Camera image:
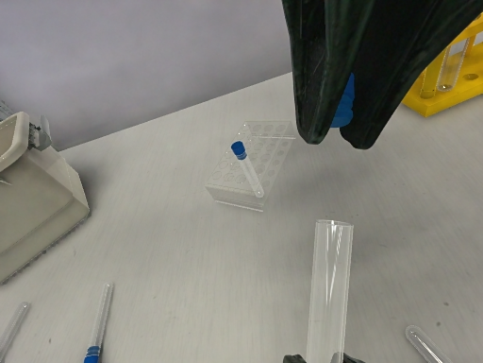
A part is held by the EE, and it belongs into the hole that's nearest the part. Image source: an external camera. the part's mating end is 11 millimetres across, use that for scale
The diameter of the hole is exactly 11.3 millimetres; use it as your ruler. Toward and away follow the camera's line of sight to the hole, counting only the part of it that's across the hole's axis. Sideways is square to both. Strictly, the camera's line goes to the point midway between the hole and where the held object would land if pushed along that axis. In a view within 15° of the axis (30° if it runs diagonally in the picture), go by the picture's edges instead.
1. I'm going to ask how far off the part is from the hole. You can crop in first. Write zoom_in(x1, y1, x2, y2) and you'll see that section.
zoom_in(250, 80, 430, 260)
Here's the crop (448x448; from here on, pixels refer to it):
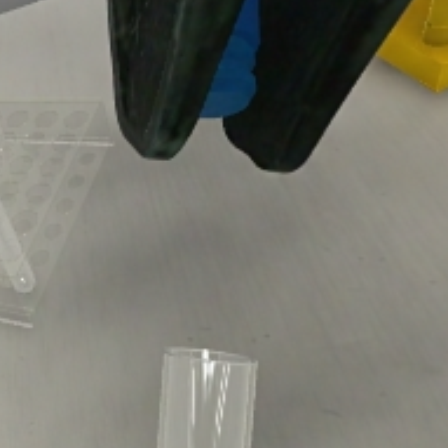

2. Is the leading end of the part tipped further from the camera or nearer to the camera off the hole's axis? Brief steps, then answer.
If it were straight, the part would be seen about 106° from end-on
It's seen about 114° from end-on
Its back end leans 114 - 106 = 8° further from the camera, so its leading end points nearer to the camera
Answer: Nearer

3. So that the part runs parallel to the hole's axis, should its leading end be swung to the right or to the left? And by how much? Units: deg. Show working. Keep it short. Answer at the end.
Leading end at (214, 105)
10 mm back along its center line: (212, 41)
If it were straight, that would be at (219, 36)
The difference has a component of 7.0 px to the left
At about 7.4 px/mm, that's 7.0 / 7.4 = 0.9 mm
Its back end leans asin(0.9 / 10) = 5° that way, so its leading end points to the right
Answer: 5 deg left

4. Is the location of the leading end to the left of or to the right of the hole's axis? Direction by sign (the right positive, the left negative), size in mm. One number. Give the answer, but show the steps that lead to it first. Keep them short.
Leading end at (214, 105), hole at (209, 354)
Gap along the axis ≈ 35.2 mm
Pushed straight in, it lands at (195, 351)
Its miss has a component of 14.0 px to the left
Scale that way ≈ 7.66 px/mm
Offset = 14.0 / 7.66 = 1.8 mm
Answer: -1.8

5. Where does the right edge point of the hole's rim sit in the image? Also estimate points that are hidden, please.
(255, 360)

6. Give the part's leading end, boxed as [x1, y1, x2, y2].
[174, 87, 256, 121]

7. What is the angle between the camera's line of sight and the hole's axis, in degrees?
83

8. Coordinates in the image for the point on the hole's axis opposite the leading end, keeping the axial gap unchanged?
(228, 100)
